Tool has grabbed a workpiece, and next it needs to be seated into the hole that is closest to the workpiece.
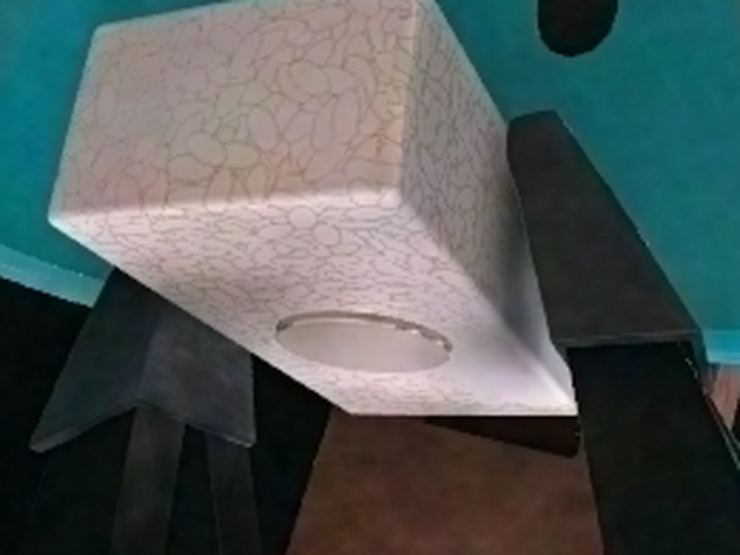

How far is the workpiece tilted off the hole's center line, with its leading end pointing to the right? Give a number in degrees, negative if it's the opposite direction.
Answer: -0.3

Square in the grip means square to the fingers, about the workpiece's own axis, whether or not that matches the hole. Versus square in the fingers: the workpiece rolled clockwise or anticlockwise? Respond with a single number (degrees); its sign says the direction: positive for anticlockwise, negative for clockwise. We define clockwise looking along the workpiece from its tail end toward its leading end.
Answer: -9.4

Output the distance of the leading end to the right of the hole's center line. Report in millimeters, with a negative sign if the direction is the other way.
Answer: 3

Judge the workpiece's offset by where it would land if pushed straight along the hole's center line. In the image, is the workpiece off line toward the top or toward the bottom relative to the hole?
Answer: Toward the bottom

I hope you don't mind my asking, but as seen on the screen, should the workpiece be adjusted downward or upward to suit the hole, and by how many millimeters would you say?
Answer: Upward, 3 mm

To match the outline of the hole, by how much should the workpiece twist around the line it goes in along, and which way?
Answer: Clockwise, 12.3°.

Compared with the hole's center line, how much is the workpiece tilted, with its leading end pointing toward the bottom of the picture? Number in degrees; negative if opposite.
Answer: 0.2
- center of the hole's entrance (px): x=493, y=371
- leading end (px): x=467, y=343
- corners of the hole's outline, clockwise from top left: x=418, y=291, x=610, y=328, x=575, y=459, x=380, y=412
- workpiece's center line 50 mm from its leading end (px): x=313, y=188
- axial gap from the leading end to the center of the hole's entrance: 24 mm
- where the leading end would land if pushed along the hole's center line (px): x=512, y=387
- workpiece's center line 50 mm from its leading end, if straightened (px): x=311, y=190
